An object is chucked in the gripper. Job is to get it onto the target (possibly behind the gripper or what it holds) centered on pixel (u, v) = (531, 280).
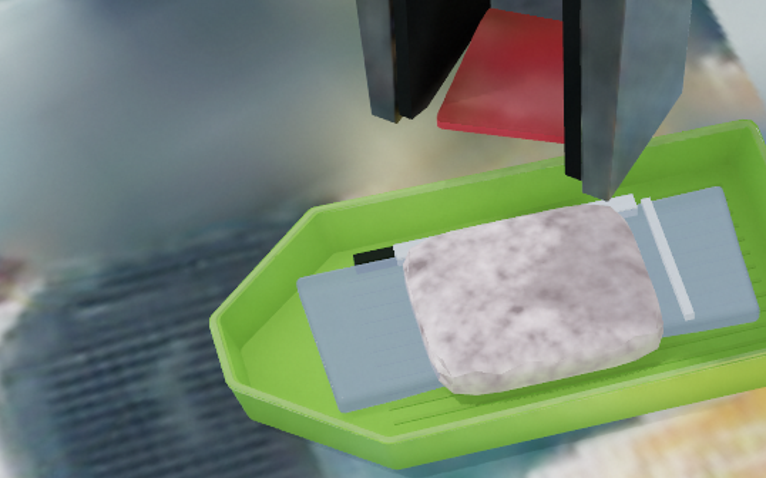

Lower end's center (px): x=536, y=86
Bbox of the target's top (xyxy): [405, 193, 660, 370]
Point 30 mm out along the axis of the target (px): x=524, y=142
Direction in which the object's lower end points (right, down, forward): [-0.01, 0.67, 0.74]
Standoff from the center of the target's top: 50 mm
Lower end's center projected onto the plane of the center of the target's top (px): x=548, y=321
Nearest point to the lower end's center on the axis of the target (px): x=519, y=45
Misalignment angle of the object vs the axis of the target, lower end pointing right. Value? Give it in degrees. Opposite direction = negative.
-1
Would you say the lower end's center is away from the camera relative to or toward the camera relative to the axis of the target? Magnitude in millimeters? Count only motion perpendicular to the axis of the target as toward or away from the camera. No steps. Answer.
Toward, 8 mm
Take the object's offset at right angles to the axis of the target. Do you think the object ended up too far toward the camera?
Yes
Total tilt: 1 degree
